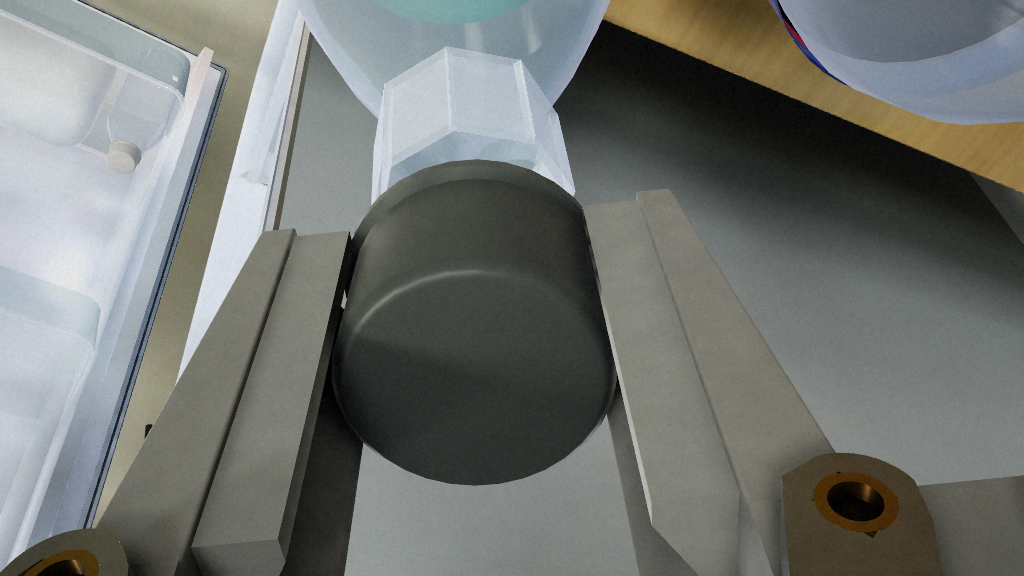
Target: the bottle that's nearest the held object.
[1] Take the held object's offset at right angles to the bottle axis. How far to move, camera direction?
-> 4 mm toward the camera.
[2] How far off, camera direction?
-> 4 mm too far from the camera.
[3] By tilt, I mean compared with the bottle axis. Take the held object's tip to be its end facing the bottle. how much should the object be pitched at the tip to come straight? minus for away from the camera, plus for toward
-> +12°
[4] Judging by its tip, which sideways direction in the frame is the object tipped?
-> Right
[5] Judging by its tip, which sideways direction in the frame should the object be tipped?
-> Left
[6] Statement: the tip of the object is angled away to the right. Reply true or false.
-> true
